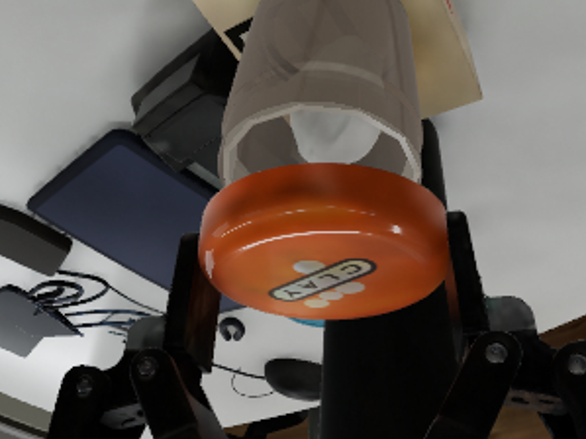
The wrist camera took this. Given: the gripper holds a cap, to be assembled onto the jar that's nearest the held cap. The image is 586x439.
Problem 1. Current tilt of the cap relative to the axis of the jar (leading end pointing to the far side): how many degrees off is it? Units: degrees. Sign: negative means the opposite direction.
-6
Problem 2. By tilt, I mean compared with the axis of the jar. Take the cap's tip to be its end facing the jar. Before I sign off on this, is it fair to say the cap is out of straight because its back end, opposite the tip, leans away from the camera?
Yes
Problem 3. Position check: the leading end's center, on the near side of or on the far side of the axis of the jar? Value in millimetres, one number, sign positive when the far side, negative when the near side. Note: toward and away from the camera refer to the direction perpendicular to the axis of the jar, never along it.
-3
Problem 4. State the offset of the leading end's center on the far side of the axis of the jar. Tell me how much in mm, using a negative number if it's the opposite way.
-3
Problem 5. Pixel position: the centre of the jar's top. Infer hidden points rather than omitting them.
[319, 180]
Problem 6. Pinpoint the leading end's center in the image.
[325, 234]
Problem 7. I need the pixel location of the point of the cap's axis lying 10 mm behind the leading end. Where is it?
[325, 265]
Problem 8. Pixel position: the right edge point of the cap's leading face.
[445, 236]
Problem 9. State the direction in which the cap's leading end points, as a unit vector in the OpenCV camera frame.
[-0.02, -0.79, 0.61]
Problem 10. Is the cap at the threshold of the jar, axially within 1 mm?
no
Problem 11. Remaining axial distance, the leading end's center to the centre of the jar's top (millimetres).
23 mm
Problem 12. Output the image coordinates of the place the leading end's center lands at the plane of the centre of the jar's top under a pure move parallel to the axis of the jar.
[329, 174]
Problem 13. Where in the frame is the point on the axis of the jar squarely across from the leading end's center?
[315, 239]
